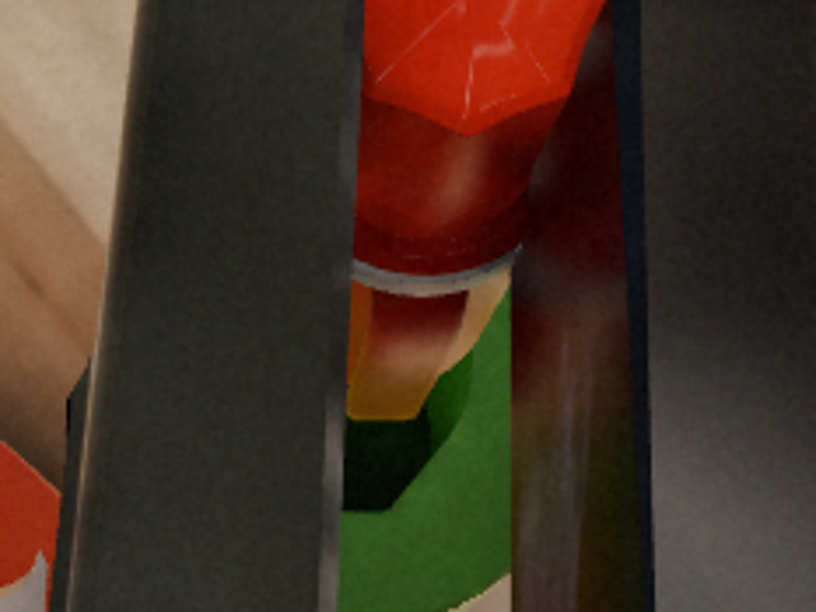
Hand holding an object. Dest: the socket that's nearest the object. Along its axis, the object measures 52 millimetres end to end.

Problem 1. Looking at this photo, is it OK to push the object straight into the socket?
Yes. It's lined up and straight, so guide it straight in.
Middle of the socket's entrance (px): (354, 377)
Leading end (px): (379, 289)
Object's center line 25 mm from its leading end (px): (411, 189)
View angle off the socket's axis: 9.4°
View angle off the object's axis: 9.5°
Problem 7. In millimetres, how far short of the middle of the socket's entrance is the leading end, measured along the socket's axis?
Unclear when looking along the axis: about 12 to 29 mm. A side view would help.
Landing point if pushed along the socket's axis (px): (353, 374)
